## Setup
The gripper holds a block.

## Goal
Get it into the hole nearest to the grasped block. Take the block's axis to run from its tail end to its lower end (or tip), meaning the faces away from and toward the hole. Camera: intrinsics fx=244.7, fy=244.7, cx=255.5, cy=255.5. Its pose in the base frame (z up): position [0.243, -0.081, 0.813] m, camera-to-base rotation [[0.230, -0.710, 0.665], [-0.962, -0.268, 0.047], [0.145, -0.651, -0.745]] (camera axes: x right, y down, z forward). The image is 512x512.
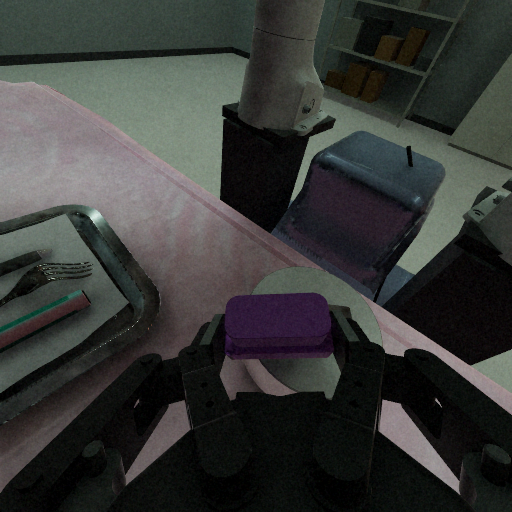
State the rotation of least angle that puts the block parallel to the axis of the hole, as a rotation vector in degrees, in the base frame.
[11, 12, 0]
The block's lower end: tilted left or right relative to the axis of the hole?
Right
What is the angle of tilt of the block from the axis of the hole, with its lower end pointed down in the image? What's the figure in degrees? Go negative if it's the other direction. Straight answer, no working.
-9
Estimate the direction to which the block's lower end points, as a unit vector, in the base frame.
[0.20, -0.19, -0.96]
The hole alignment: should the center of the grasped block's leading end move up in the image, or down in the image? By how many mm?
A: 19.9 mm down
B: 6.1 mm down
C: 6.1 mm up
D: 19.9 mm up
D
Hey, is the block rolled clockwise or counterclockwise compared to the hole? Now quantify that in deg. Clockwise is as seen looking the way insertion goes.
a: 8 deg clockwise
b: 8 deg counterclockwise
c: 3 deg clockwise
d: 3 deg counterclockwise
d
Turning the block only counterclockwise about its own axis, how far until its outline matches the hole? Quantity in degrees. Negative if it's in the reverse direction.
-3
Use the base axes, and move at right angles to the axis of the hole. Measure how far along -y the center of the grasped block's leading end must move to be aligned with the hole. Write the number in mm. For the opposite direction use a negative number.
+28.5
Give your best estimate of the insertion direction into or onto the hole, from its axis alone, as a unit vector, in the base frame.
[0.00, 0.00, -1.00]
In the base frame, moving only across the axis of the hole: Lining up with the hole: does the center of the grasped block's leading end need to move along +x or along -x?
+x
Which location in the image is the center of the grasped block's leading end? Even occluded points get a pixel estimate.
(277, 333)
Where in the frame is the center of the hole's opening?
(314, 320)
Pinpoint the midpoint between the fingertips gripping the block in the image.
(277, 327)
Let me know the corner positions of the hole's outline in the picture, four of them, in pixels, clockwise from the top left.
(273, 297), (349, 306), (358, 345), (273, 336)
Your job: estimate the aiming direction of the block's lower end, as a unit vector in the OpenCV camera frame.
[0.09, 0.53, 0.84]
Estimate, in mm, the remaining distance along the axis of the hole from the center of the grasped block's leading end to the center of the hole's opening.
16.3 mm
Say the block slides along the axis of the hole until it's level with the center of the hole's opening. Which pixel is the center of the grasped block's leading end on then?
(272, 343)
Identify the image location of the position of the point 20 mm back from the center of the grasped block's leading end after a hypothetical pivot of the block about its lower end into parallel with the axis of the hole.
(284, 319)
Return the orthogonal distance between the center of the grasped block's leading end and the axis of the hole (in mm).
39.5
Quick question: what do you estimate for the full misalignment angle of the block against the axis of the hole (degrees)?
16
